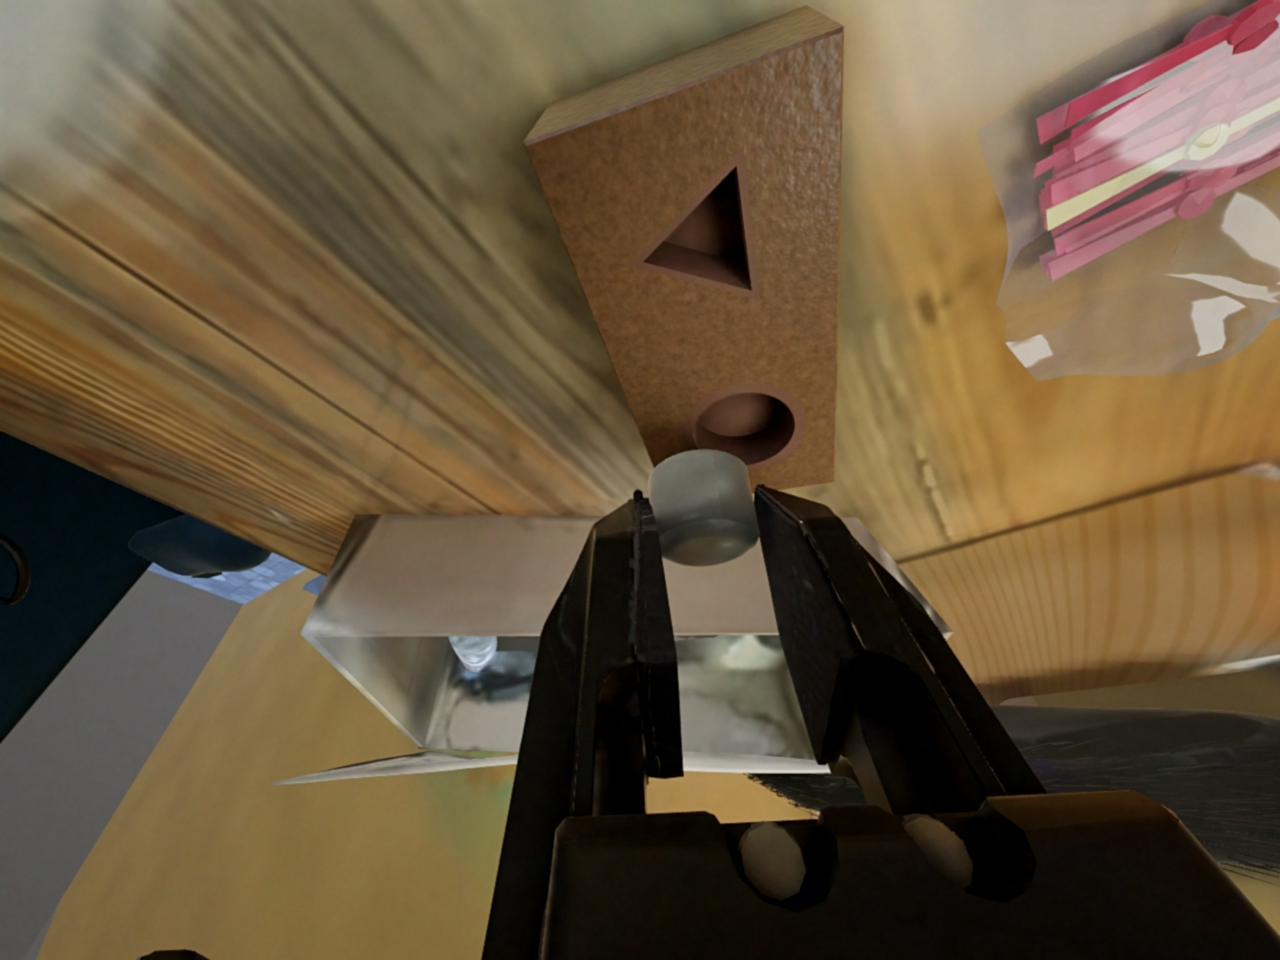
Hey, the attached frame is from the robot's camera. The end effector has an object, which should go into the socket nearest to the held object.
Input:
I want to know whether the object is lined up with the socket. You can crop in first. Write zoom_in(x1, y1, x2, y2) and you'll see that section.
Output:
zoom_in(550, 310, 890, 650)
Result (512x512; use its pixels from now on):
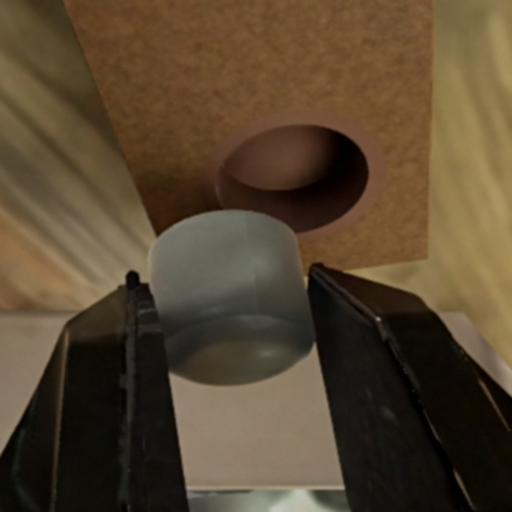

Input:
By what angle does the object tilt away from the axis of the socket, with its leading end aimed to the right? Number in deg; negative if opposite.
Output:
-3.1

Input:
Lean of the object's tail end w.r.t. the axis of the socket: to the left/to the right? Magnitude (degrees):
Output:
3.1° right

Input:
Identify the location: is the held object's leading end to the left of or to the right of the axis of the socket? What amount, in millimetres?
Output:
11.2 mm left

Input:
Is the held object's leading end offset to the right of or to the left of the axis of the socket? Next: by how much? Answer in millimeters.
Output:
11.2 mm left

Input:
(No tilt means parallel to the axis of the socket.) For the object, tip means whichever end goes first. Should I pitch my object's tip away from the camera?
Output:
Yes.

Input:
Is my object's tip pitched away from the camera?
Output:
No.

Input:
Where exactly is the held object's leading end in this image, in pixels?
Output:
(222, 252)

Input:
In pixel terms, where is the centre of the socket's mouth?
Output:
(291, 183)

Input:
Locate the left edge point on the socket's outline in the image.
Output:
(215, 191)

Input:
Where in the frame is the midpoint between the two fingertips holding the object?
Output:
(223, 285)

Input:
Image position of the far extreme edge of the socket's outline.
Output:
(293, 233)

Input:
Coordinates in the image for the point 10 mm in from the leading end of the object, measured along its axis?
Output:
(229, 312)

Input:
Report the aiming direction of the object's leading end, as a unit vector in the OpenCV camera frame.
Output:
[-0.04, -0.84, 0.55]

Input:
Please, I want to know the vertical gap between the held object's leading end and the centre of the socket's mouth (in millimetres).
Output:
13.2

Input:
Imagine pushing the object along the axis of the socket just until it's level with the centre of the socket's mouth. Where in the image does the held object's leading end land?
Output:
(219, 189)

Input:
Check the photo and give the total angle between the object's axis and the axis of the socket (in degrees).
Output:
8.8
